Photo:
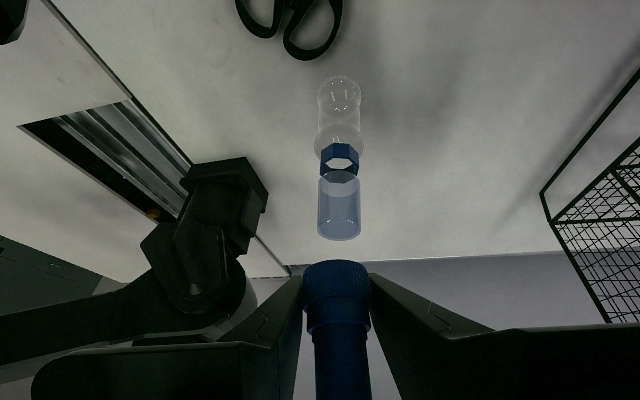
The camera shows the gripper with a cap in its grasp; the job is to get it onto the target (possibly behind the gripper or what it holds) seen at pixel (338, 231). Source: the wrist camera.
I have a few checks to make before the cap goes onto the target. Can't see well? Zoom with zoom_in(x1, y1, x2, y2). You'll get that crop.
zoom_in(210, 150, 460, 400)
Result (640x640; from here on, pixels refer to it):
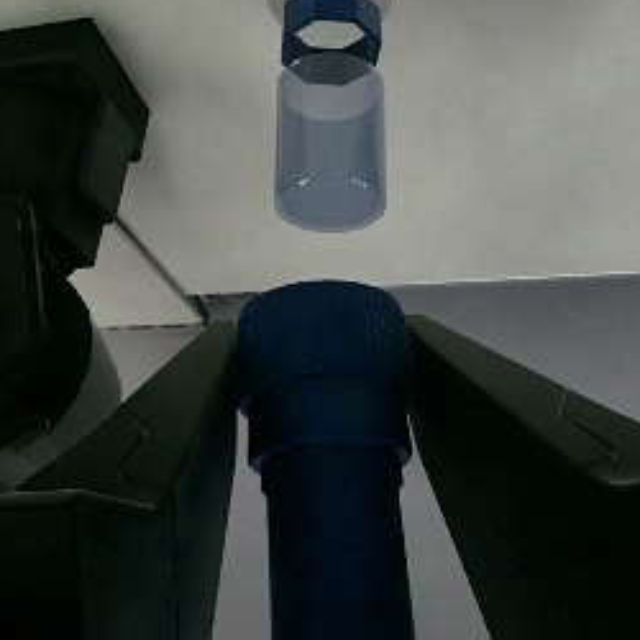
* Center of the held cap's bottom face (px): (319,319)
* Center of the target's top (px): (330,208)
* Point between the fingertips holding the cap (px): (304,347)
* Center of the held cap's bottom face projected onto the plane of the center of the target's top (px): (320,217)
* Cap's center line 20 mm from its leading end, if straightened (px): (318,452)

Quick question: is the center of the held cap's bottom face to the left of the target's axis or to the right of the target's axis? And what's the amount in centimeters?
0.17 cm left

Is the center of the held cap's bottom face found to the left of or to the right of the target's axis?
Left

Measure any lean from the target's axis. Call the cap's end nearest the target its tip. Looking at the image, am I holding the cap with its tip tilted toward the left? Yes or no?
Yes

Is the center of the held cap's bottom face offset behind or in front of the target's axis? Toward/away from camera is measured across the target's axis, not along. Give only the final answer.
Behind

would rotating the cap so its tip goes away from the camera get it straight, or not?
no

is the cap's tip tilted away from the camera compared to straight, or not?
yes
